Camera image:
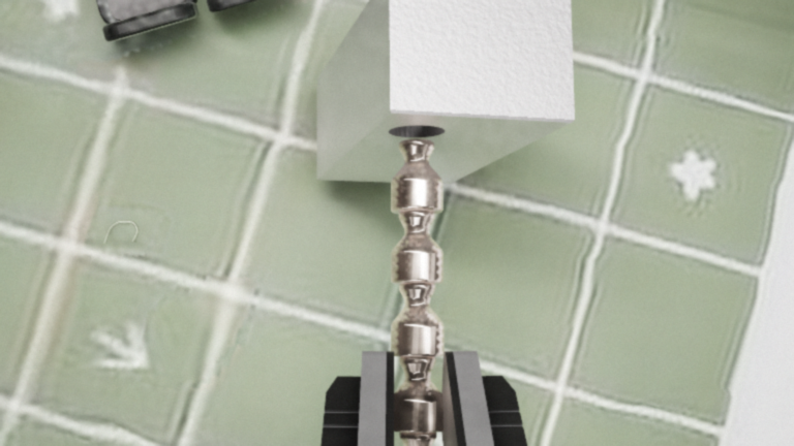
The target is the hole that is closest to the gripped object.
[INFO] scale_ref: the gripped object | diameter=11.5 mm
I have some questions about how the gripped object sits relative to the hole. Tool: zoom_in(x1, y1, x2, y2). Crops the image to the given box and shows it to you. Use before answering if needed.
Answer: zoom_in(310, 10, 580, 280)
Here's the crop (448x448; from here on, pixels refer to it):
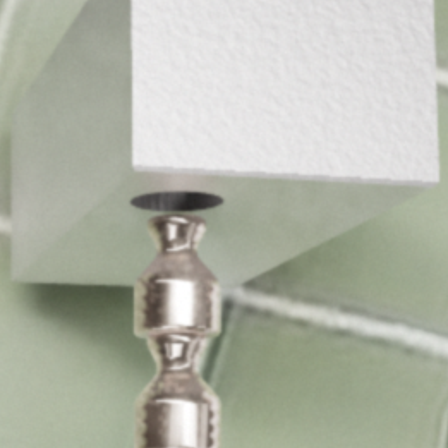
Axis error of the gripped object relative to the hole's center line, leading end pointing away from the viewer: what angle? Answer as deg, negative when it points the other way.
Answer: 1
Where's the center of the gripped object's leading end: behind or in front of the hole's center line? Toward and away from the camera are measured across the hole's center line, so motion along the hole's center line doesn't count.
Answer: Behind
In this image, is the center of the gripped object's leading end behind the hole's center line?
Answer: Yes
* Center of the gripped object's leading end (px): (176, 219)
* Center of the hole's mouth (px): (176, 201)
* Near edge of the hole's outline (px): (176, 191)
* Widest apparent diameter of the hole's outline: 93 px
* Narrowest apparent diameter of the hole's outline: 20 px
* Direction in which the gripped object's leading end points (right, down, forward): [0.00, -0.99, 0.13]
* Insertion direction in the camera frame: [-0.01, -0.99, 0.12]
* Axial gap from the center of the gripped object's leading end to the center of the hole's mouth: 0.0014 m
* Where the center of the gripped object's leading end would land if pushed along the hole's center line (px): (176, 209)
